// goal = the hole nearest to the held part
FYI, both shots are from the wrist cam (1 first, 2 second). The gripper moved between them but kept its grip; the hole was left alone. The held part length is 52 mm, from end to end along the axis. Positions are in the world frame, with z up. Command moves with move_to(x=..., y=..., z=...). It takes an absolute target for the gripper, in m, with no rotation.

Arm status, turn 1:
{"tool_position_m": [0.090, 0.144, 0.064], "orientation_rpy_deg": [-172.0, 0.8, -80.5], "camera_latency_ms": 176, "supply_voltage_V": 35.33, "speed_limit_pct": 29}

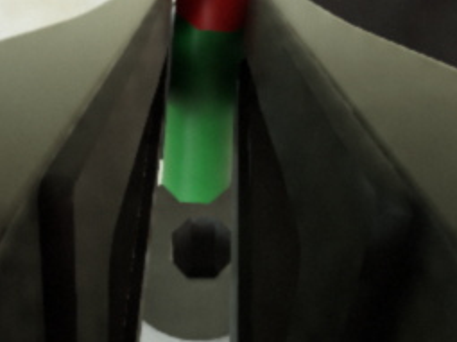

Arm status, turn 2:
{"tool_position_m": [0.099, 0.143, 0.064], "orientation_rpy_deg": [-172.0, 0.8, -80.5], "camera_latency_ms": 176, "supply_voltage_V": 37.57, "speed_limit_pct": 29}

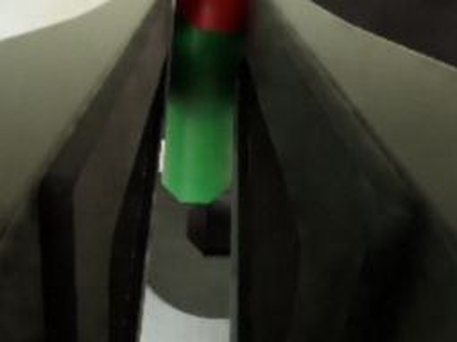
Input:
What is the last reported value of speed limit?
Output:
29%
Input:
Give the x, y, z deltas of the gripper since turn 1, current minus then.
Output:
[0.009, -0.001, 0.000]
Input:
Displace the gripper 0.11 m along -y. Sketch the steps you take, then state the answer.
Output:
Now at [0.099, 0.143, 0.064]
Move by [0.000, -0.110, 0.000]
x: 0.099 + 0.000 = 0.099
y: 0.143 - 0.110 = 0.033
z: 0.064 + 0.000 = 0.064
=> move_to(x=0.099, y=0.033, z=0.064)
